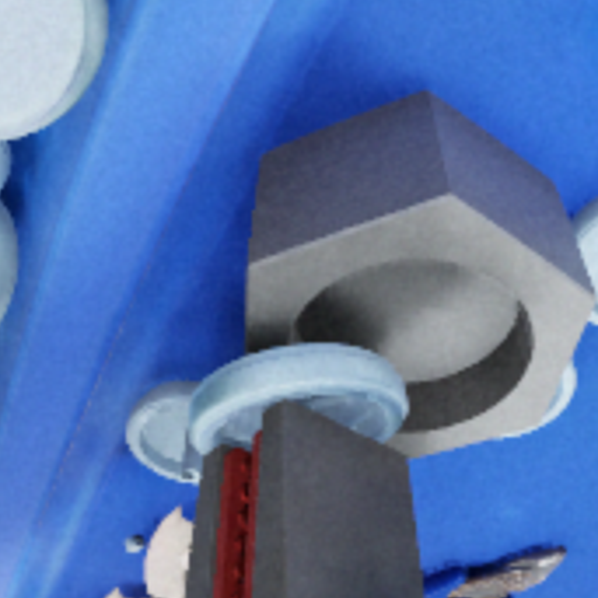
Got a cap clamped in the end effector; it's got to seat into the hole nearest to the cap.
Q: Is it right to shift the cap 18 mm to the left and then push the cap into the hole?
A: Not yet. That move goes the wrong way. Swing the cap's tail end 8 deg to the left and 17 deg toward the viewer, pivoting on its leading end. Move the cap 18 mm to the right. Then guide it straight in.
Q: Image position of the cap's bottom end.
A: [294, 392]
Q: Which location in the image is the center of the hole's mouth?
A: [411, 355]
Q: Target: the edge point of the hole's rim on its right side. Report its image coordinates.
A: [533, 354]
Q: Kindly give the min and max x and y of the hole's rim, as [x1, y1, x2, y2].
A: [288, 259, 533, 432]
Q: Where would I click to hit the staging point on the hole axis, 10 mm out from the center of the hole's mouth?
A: [416, 406]
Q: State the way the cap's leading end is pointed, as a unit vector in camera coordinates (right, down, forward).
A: [-0.13, -0.91, 0.39]
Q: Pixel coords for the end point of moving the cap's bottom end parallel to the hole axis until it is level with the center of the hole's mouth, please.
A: [295, 366]
